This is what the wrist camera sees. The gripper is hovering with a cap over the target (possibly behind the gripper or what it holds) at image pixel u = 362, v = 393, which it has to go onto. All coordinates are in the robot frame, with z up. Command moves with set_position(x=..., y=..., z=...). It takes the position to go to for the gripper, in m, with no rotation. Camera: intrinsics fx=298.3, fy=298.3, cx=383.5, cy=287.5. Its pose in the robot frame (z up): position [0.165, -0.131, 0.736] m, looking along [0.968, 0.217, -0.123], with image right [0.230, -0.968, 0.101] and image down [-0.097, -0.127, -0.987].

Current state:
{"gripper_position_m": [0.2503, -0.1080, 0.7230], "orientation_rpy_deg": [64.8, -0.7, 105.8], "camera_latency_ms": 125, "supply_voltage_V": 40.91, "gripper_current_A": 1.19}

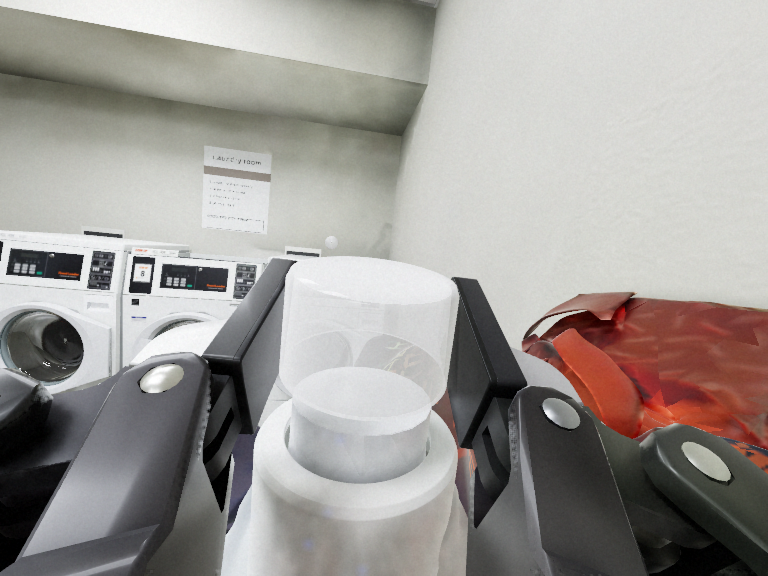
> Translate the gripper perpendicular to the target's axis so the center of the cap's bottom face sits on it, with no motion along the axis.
set_position(x=0.2533, y=-0.1073, z=0.7230)

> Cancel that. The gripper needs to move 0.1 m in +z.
set_position(x=0.2503, y=-0.1080, z=0.8230)
